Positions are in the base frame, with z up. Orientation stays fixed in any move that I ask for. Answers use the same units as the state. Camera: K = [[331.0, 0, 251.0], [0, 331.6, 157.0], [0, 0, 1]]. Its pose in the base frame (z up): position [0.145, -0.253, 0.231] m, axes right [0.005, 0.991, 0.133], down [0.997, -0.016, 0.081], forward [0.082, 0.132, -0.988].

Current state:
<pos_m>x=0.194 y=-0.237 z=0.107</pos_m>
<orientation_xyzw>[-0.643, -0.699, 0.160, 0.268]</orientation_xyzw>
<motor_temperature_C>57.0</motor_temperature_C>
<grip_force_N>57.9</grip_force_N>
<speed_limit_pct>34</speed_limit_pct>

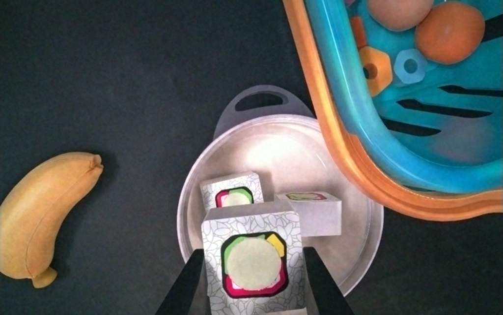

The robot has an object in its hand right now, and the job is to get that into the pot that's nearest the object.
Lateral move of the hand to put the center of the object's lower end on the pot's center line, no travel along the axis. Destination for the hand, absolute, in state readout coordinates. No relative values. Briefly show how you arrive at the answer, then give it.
Now at x=0.194 y=-0.237 z=0.107
Move by x=-0.001 y=0.022 z=0.000
x: 0.194 - 0.001 = 0.193
y: -0.237 + 0.022 = -0.215
z: 0.107 + 0.000 = 0.107
Answer: x=0.193 y=-0.215 z=0.107
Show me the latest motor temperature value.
57.0 C
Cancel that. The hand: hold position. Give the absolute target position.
x=0.194 y=-0.237 z=0.107
